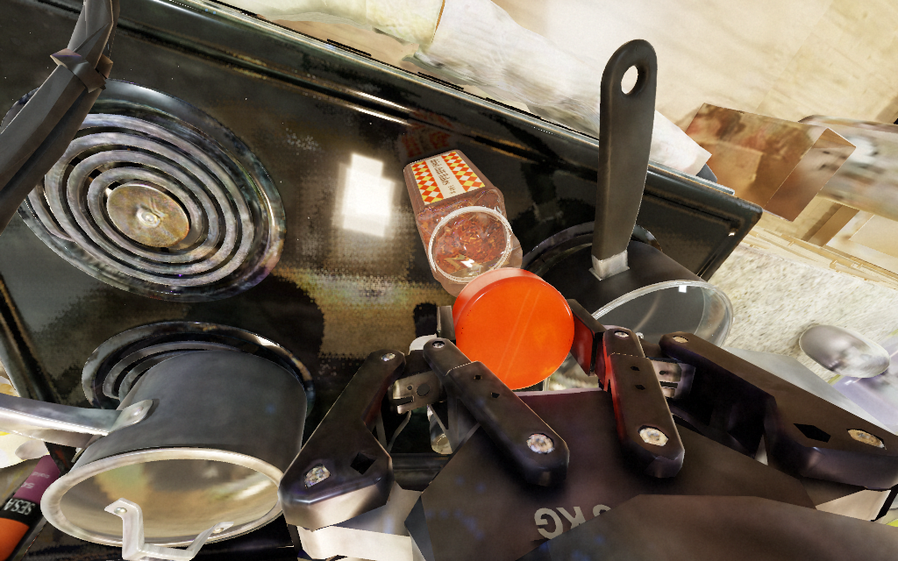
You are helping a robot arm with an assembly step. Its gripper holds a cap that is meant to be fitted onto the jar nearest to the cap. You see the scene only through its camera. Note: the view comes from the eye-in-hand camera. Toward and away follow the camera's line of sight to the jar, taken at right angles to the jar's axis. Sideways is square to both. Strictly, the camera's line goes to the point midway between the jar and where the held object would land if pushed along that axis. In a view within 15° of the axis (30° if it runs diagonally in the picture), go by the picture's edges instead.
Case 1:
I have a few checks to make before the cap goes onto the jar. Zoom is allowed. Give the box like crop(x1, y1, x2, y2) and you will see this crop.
crop(340, 140, 600, 400)
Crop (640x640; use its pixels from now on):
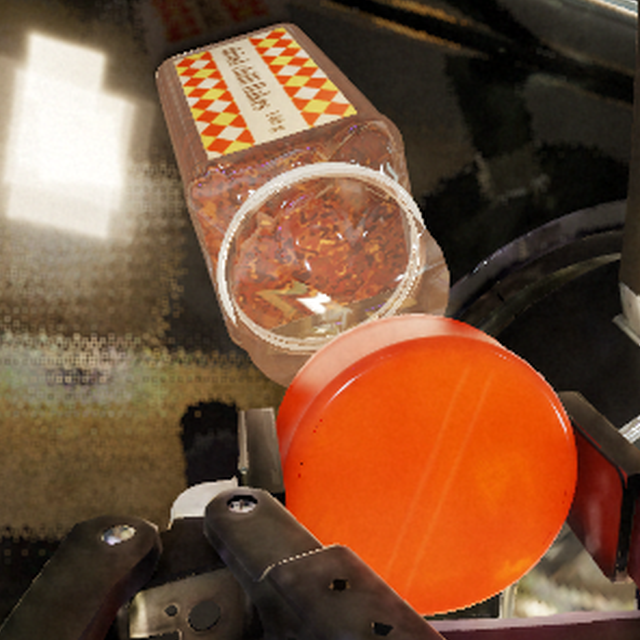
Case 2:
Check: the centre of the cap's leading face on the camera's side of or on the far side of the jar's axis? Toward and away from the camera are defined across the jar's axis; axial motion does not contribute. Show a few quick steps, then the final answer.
Leading end at [405, 444], jar at [346, 308]
Gap along the axis ≈ 32.4 mm
Pushed straight on, it lands at [362, 356]
Its miss has a component of 50.2 px away from the camera
Scale that way ≈ 3.36 px/mm
Offset = 50.2 / 3.36 = 14.9 mm
Answer: far side
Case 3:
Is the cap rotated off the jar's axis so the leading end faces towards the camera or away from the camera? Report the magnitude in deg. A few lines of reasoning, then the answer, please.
If it were straight, the cap would be seen about 46° from end-on
It's seen about 25° from end-on
Its back end leans 46 - 25 = 21° towards the camera, so its leading end points away from the camera
Answer: 21° away
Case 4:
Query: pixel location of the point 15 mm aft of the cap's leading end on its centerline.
[425, 471]
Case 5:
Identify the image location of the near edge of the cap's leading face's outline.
[343, 330]
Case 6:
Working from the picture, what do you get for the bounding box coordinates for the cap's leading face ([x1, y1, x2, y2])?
[273, 314, 536, 565]
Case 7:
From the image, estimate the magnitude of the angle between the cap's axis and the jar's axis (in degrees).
22
